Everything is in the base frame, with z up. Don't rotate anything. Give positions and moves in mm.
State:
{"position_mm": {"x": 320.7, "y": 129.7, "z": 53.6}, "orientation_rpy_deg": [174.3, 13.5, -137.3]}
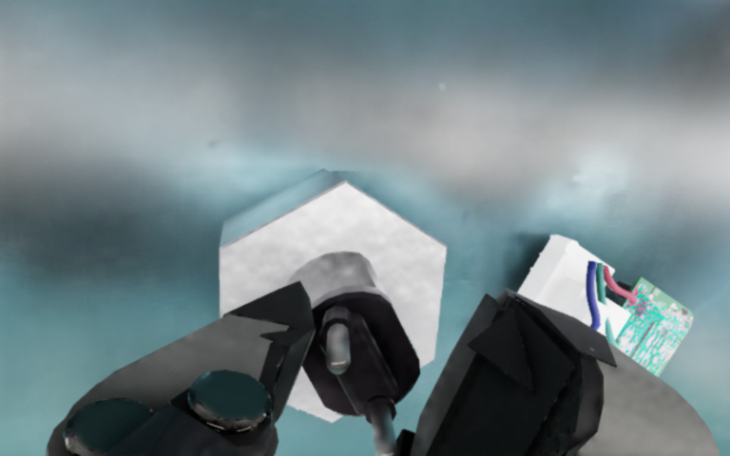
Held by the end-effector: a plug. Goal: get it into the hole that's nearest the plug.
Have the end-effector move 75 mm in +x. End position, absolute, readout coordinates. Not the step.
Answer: {"x": 395.7, "y": 129.7, "z": 53.6}

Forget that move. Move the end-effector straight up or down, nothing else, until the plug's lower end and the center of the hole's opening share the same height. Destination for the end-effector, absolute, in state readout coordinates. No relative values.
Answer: {"x": 320.7, "y": 129.7, "z": 33.6}
